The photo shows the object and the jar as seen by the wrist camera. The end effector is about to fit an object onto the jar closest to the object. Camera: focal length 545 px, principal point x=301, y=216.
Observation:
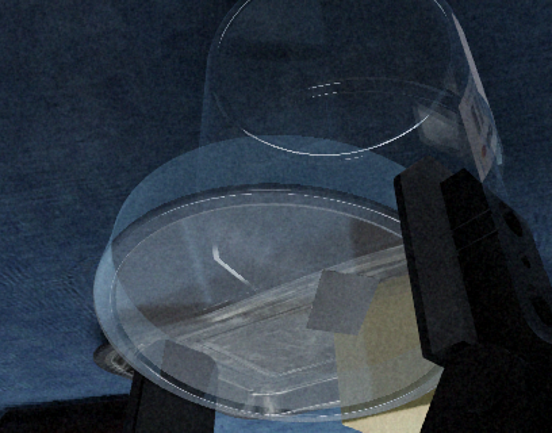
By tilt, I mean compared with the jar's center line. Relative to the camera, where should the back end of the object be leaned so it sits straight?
Away from the camera

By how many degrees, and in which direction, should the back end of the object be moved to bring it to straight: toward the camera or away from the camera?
11°, away from the camera

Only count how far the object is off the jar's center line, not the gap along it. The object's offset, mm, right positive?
-17 mm

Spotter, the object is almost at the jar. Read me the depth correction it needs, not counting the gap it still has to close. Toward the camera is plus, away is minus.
-6 mm

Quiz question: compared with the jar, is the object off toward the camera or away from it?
Toward it

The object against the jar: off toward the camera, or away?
toward the camera

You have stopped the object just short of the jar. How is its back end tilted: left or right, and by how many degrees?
Left, 5°
